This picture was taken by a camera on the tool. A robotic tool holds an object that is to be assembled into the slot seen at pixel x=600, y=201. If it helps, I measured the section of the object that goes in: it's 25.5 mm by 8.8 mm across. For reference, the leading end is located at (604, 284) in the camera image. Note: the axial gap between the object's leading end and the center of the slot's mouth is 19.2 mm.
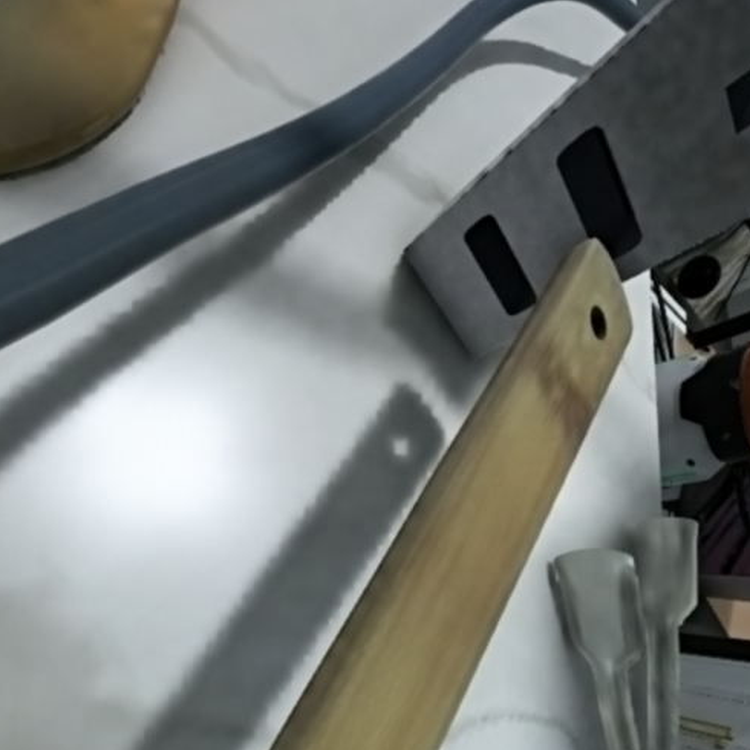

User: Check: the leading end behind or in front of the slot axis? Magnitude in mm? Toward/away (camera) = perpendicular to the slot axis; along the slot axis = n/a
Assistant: behind, 5.2 mm
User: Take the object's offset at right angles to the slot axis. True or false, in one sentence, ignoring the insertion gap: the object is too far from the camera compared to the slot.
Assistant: True, it is too far from the camera.
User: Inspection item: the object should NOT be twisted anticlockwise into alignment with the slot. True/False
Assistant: False
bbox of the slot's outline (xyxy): [553, 119, 645, 267]
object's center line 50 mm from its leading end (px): (532, 418)
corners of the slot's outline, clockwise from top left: (553, 157), (598, 119), (645, 242), (601, 267)
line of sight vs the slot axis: 24°
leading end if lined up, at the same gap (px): (576, 238)
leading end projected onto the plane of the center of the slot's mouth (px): (625, 245)
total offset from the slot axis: 12.6 mm
